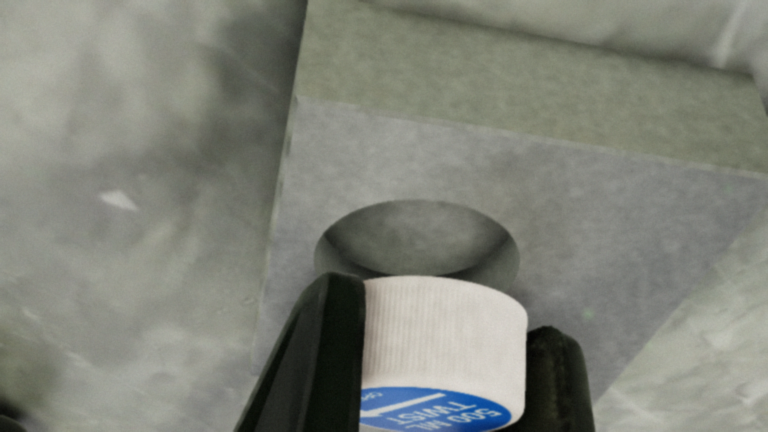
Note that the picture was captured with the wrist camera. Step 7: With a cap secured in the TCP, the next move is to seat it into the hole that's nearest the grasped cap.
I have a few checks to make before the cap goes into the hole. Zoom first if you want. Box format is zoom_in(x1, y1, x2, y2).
zoom_in(210, 32, 610, 432)
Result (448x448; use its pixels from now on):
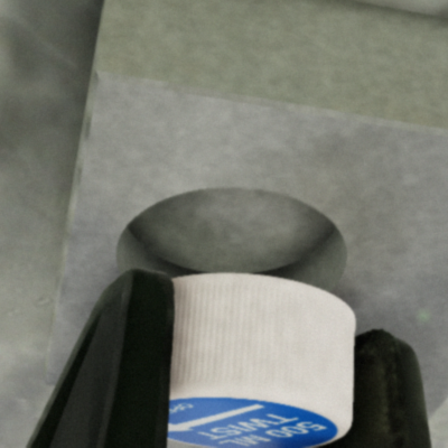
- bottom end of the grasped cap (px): (242,316)
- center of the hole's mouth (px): (231,261)
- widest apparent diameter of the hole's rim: 230 px
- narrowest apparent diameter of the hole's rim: 136 px
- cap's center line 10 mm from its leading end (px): (238,389)
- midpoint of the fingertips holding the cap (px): (221,339)
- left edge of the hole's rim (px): (116,261)
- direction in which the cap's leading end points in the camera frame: [0.08, -0.89, 0.45]
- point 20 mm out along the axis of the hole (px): (230,392)
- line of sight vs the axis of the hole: 54 degrees
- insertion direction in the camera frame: [0.03, -0.78, 0.63]
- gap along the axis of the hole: 7.0 mm
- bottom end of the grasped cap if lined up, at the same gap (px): (230,304)
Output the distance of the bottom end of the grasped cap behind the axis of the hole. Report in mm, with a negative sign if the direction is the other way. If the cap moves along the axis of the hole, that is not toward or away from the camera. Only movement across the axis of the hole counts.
+2.8
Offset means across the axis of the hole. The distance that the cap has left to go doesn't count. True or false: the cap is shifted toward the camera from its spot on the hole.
False
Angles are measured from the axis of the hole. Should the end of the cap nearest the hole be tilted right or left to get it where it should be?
left
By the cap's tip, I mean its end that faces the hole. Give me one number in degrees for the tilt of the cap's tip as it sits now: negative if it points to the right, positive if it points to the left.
-3°
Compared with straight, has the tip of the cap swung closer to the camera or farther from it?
closer
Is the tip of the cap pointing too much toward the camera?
Yes
